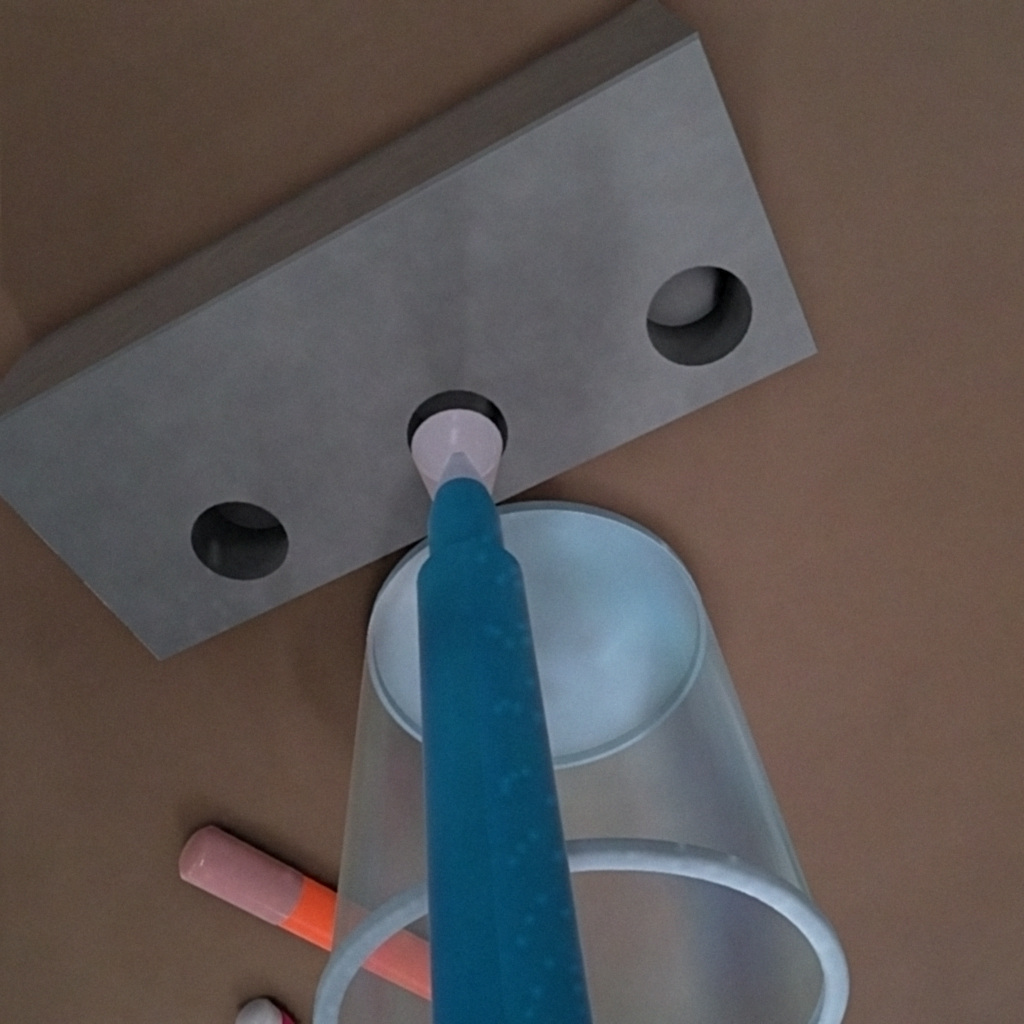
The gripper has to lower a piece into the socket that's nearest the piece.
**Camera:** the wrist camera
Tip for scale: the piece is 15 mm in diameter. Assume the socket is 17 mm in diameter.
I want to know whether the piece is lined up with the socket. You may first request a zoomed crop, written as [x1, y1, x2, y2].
[330, 350, 660, 680]
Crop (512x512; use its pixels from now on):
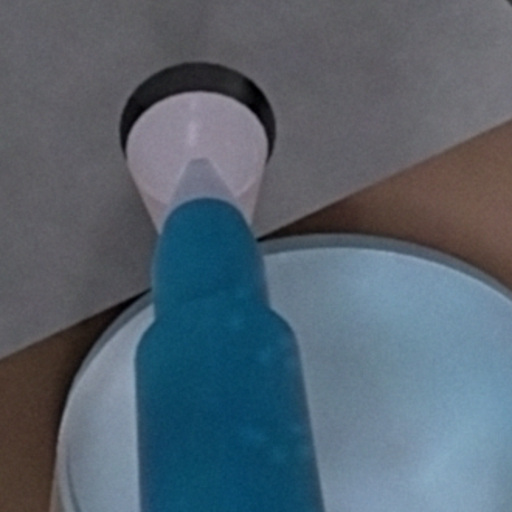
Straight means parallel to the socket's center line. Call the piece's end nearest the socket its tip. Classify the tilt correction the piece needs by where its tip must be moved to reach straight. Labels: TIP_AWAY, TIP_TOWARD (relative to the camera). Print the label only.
TIP_AWAY
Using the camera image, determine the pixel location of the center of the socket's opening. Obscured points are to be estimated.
[198, 132]
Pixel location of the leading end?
[196, 141]
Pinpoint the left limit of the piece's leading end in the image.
[130, 144]
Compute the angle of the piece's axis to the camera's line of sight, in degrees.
34
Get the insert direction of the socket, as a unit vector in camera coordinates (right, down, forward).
[-0.06, -0.55, 0.84]
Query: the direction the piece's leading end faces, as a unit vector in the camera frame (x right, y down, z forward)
[-0.10, -0.62, 0.78]
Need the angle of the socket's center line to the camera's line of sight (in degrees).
29
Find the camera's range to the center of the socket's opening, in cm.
17.4 cm
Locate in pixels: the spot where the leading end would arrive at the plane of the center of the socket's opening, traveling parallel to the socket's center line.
[195, 131]
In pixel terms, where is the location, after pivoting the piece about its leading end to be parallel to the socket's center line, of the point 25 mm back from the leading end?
[199, 270]
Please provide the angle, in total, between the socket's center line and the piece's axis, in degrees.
6
